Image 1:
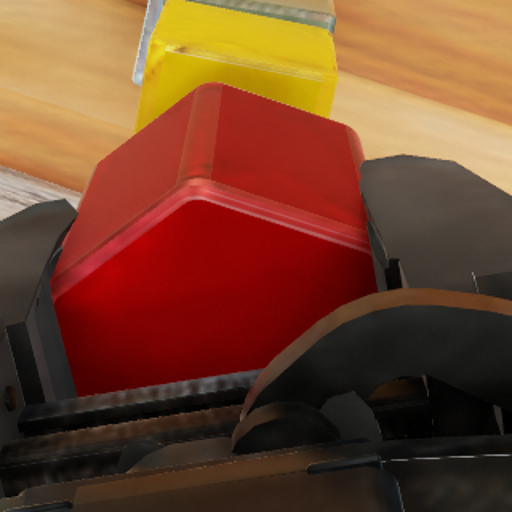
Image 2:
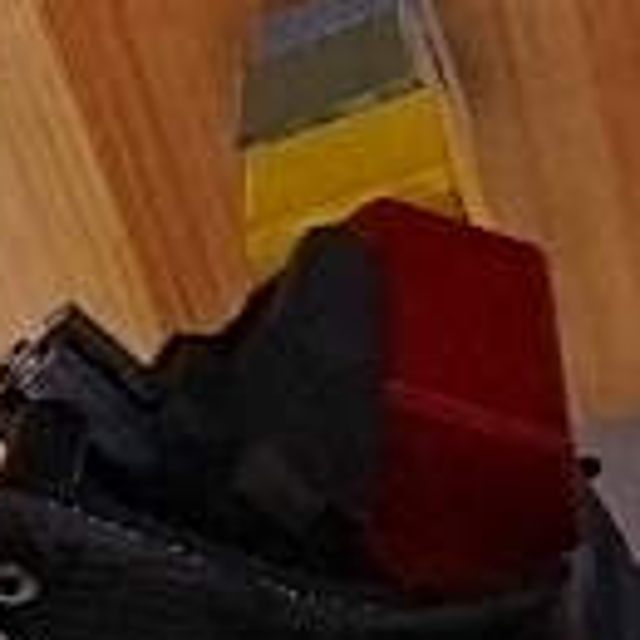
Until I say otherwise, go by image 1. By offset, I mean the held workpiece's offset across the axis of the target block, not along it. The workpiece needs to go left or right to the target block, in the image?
Left

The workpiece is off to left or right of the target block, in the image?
Right

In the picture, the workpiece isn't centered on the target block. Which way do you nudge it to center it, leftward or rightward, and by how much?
Leftward, 3 mm

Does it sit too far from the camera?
Yes.

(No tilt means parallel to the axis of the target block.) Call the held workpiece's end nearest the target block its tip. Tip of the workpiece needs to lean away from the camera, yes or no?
No
